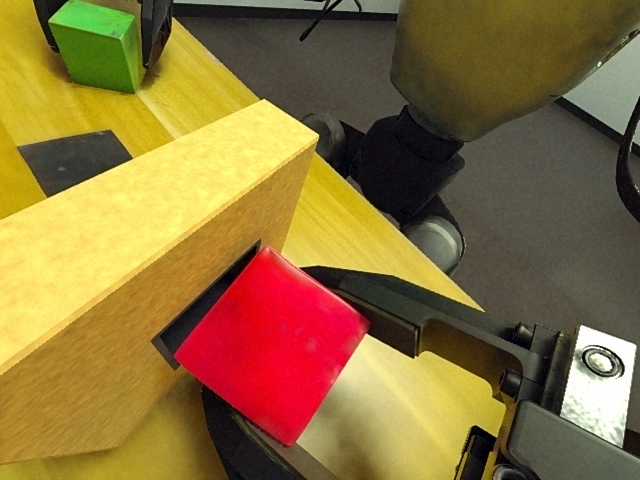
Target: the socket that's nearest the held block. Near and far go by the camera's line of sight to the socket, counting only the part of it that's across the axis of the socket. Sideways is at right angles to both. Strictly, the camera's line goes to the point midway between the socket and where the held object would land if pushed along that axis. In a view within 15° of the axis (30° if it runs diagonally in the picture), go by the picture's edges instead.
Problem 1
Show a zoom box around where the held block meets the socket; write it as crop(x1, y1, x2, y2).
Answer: crop(100, 150, 420, 470)
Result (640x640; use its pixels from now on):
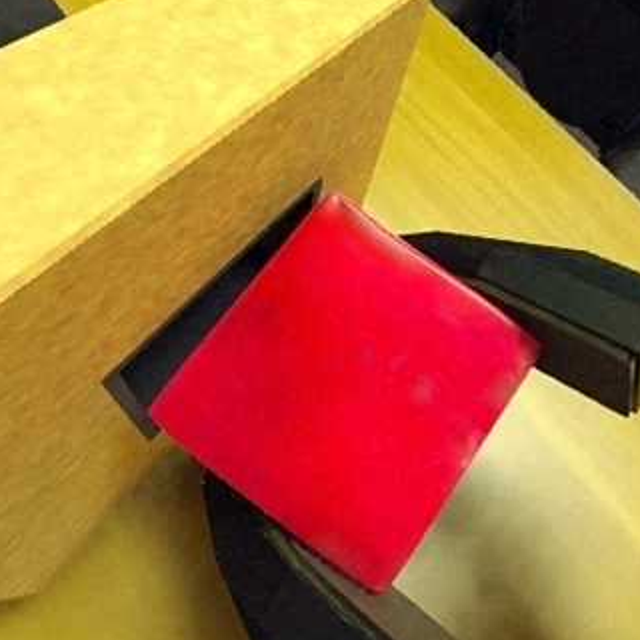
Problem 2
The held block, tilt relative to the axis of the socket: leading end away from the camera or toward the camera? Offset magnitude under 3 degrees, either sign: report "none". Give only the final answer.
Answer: Toward
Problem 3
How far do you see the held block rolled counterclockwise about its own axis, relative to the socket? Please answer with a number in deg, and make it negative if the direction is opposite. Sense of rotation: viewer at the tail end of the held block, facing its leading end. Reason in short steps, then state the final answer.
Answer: Across its leading end, its midline runs from (184, 391) to (337, 205)
Matched to the socket, that would run from (177, 390) to (333, 217)
So it's rolled about 22° counterclockwise
=> 22
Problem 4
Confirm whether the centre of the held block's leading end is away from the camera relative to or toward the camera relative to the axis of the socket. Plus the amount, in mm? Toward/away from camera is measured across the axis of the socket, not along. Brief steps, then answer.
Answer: Leading end at (265, 293), socket at (233, 313)
Gap along the axis ≈ 4.0 mm
Pushed straight in, it lands at (247, 279)
Its miss has a component of 12.2 px toward the camera
Scale that way ≈ 1.5 px/mm
Offset = 12.2 / 1.5 = 8.1 mm
=> Toward, 8.1 mm
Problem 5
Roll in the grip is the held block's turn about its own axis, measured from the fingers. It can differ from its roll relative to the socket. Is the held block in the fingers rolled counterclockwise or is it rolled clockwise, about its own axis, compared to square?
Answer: Counterclockwise
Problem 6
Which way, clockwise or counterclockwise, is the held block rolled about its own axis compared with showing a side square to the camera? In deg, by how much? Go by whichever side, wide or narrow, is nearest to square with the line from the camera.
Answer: Counterclockwise, 4 degrees
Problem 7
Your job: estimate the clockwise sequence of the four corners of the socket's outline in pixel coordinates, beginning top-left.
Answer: (118, 372), (316, 186), (298, 280), (157, 431)
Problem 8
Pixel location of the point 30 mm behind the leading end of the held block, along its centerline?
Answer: (403, 399)
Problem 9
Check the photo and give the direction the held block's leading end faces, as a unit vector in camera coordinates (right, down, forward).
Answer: [-0.79, -0.61, 0.01]
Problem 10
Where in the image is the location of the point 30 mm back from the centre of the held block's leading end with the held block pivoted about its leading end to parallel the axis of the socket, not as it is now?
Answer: (405, 400)
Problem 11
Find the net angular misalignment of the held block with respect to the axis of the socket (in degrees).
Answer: 7 degrees
